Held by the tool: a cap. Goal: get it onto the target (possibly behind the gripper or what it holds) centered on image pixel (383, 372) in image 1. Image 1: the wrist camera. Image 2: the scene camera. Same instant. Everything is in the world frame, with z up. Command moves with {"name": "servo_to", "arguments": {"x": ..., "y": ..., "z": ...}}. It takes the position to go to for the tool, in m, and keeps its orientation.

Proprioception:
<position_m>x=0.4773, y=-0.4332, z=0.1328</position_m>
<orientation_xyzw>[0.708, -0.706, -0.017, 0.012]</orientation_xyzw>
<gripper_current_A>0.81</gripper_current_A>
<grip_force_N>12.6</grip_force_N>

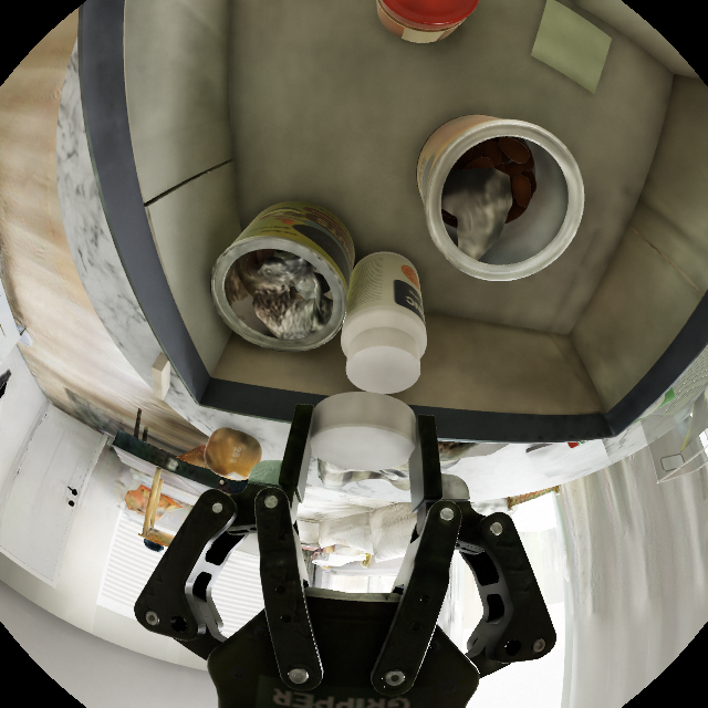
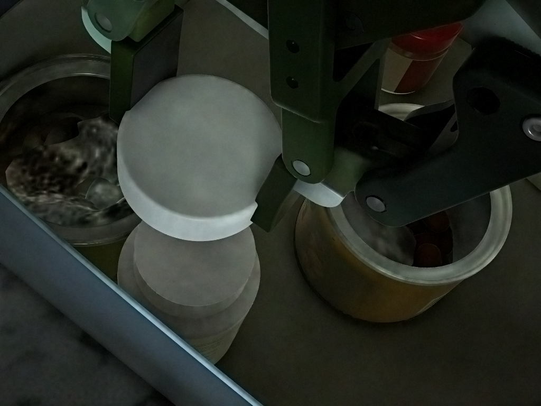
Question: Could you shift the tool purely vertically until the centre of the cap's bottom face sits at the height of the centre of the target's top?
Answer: {"name": "servo_to", "arguments": {"x": 0.4773, "y": -0.4332, "z": 0.0967}}
